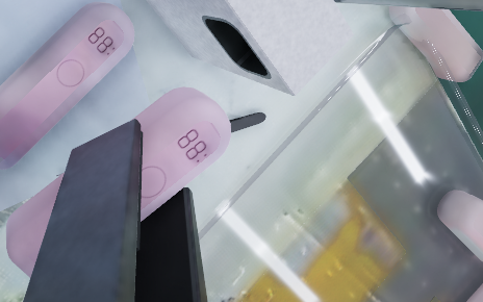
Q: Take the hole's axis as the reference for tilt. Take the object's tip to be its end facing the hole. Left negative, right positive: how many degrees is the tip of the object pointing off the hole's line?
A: 7°
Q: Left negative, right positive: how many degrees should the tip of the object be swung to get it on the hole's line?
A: -7°
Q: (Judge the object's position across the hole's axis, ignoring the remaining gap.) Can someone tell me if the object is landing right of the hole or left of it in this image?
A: It's landing right of it.
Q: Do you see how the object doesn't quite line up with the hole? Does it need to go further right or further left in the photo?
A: It needs to go further left.
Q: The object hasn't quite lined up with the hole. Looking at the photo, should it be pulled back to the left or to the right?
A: It should be pulled back to the left.
